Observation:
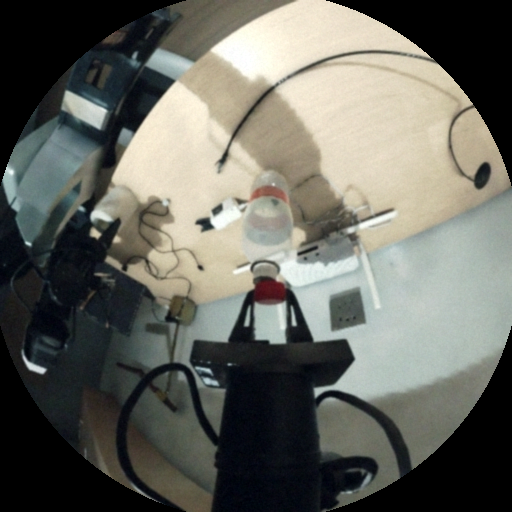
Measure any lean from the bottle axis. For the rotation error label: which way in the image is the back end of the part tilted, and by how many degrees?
Right, 4°
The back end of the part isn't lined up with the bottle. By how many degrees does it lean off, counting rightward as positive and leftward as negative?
+4°
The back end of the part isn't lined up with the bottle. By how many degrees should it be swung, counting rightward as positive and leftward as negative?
-4°
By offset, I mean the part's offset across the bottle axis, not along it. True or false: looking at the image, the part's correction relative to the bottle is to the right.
False
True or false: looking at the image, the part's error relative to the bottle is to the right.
True
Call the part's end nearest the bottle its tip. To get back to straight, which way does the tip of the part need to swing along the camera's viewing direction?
Away from the camera
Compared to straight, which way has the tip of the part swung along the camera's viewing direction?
Toward the camera
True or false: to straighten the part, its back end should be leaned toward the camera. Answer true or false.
true
